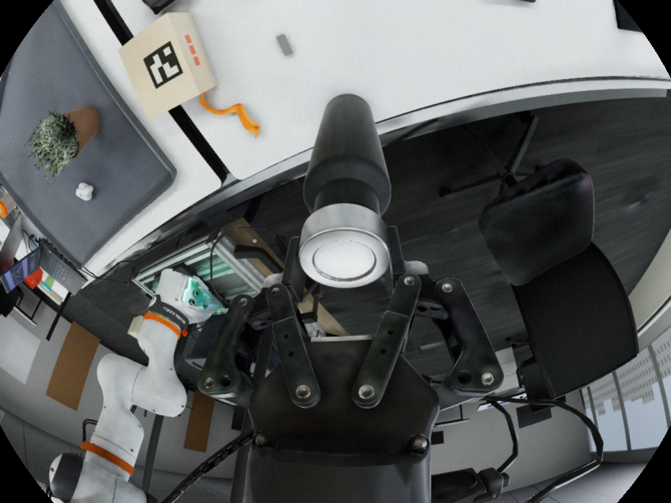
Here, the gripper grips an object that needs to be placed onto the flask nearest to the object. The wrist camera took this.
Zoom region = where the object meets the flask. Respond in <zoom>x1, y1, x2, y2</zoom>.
<zoom>270, 130, 430, 290</zoom>
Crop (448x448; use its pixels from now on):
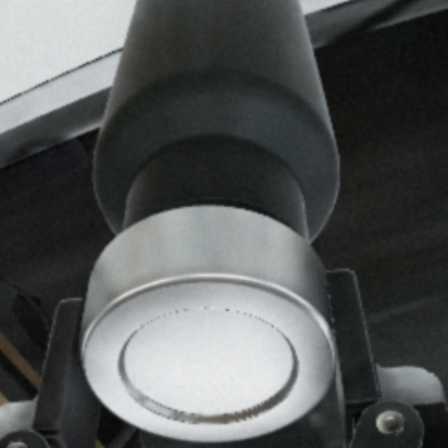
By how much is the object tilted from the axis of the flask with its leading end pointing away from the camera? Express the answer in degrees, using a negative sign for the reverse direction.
-1
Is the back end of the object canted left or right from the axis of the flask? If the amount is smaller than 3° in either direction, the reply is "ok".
ok
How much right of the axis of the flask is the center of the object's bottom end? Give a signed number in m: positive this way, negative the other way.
-0.0011
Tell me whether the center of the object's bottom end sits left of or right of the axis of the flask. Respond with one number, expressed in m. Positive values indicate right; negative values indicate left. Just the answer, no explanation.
-0.0011
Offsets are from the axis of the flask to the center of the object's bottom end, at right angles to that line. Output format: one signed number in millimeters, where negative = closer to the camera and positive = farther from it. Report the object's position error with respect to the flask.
-2.4
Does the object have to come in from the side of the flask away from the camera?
No
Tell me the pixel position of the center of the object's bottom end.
(209, 300)
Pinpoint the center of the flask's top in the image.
(214, 277)
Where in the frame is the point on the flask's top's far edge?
(212, 344)
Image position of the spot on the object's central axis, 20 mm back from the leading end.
(208, 365)
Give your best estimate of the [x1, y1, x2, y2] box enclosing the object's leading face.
[89, 204, 330, 376]
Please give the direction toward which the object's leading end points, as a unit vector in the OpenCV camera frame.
[0.03, -0.74, 0.67]
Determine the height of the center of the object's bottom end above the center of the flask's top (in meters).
0.0105 m
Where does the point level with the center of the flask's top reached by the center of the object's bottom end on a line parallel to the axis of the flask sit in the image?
(210, 270)
